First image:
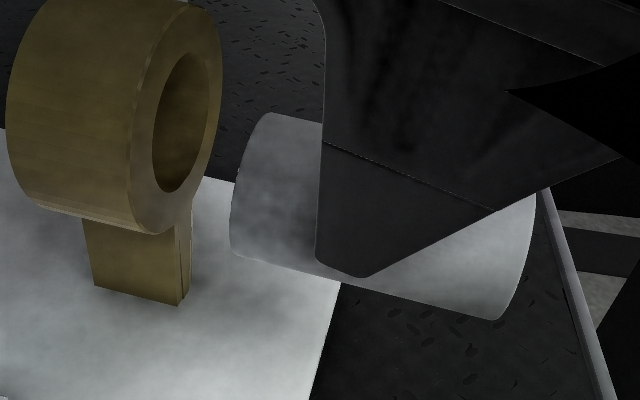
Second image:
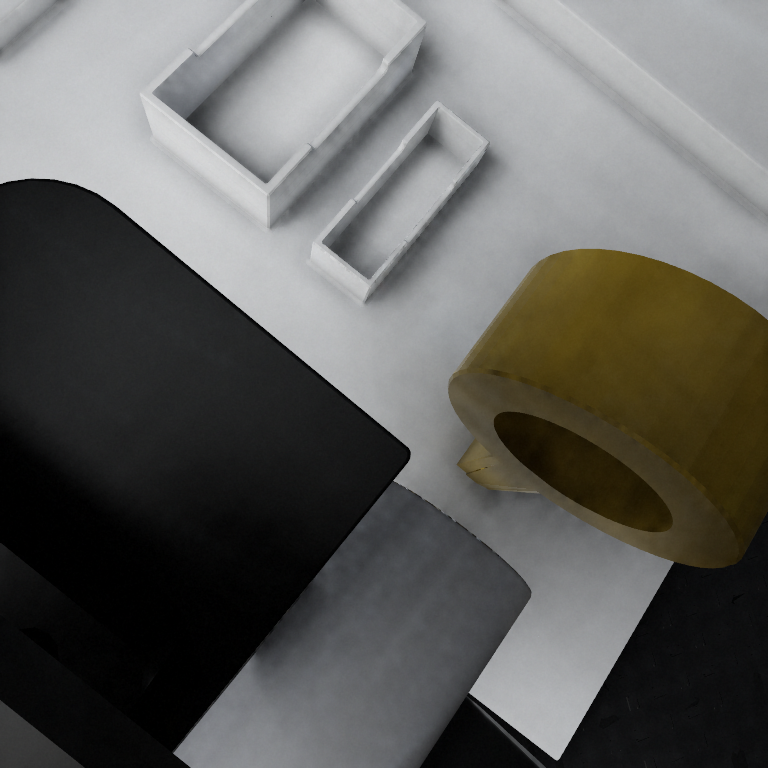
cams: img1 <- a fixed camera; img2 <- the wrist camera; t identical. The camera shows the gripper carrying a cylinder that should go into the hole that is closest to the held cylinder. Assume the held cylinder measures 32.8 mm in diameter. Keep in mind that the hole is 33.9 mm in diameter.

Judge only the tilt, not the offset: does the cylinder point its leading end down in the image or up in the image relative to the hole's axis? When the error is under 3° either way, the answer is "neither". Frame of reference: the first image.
neither
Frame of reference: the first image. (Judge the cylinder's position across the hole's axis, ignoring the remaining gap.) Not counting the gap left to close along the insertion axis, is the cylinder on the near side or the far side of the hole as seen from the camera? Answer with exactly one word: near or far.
near
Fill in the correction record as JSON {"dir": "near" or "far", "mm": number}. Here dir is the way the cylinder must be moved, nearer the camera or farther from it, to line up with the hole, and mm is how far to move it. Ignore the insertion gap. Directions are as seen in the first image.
{"dir": "far", "mm": 6.2}
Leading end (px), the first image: (251, 183)
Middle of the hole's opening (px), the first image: (183, 123)
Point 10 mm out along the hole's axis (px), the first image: (223, 132)
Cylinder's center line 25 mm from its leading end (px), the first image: (359, 209)
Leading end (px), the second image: (452, 531)
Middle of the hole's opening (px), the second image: (576, 472)
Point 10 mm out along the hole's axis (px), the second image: (545, 519)
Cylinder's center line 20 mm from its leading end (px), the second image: (382, 630)
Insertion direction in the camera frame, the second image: [0.59, -0.77, 0.24]
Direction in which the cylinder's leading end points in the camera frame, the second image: [0.60, -0.76, 0.24]
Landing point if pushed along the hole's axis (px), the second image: (517, 436)
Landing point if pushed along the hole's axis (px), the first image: (164, 163)
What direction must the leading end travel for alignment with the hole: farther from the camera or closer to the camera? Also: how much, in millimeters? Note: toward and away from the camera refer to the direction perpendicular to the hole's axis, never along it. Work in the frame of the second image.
1.2 mm closer
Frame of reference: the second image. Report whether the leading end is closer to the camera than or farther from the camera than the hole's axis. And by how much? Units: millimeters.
1.2 mm farther
